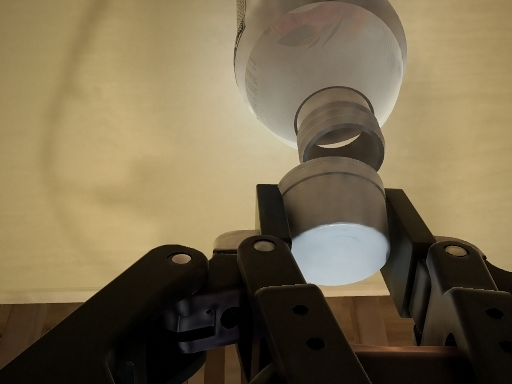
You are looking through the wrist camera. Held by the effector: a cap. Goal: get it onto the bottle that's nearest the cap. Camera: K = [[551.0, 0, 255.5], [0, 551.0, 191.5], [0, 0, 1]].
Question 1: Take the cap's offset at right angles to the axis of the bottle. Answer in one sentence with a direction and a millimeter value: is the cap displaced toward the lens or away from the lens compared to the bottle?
It is displaced 6 mm away from the lens.

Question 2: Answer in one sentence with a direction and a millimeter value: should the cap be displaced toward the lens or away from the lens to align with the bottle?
It should be displaced 6 mm toward the lens.

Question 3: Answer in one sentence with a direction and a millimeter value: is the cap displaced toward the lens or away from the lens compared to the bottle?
It is displaced 6 mm away from the lens.

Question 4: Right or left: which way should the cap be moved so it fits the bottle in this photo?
right

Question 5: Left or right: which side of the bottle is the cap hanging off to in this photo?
left

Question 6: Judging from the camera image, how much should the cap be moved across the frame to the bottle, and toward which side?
7 mm toward the right

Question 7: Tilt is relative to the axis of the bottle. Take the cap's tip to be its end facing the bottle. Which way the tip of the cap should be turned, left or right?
It should be turned to the left.

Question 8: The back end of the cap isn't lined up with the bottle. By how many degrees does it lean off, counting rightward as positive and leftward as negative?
-3°

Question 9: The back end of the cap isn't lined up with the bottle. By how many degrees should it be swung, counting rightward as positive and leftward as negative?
+3°

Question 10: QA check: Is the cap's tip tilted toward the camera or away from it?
The tip is tilted 7° toward the camera.

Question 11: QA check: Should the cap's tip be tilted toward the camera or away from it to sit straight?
The tip should be tilted 7° away from the camera.

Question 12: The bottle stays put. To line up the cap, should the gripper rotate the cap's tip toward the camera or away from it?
Rotate the tip 7° away from the camera.
